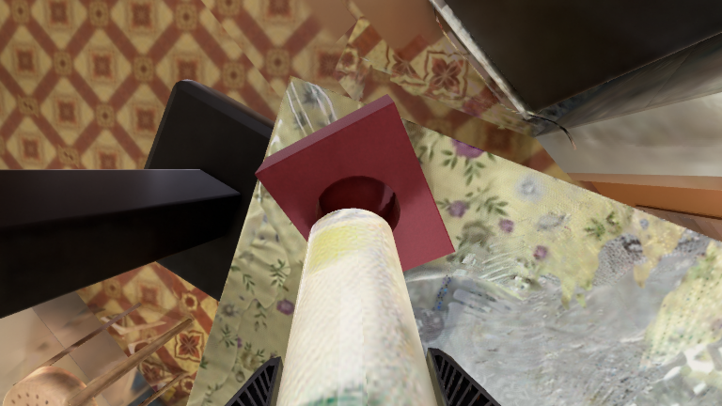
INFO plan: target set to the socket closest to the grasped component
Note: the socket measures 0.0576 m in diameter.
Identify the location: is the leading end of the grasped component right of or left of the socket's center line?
left
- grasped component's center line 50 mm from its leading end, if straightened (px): [351, 297]
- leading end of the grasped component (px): [350, 236]
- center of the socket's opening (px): [358, 214]
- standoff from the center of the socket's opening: 0.9 cm
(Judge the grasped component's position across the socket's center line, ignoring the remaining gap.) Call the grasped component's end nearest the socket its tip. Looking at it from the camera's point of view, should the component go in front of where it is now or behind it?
front
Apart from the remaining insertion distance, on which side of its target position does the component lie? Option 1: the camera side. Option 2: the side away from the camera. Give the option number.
2
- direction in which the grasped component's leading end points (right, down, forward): [-0.05, -0.65, 0.76]
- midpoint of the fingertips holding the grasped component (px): [355, 353]
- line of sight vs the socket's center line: 33°
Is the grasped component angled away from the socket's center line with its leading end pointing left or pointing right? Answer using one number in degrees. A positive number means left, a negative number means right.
1
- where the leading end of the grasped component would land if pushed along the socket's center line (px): [350, 228]
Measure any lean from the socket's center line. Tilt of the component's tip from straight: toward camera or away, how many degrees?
Toward, 10°
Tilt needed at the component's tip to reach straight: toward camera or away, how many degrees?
Away, 10°
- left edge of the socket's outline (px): [315, 216]
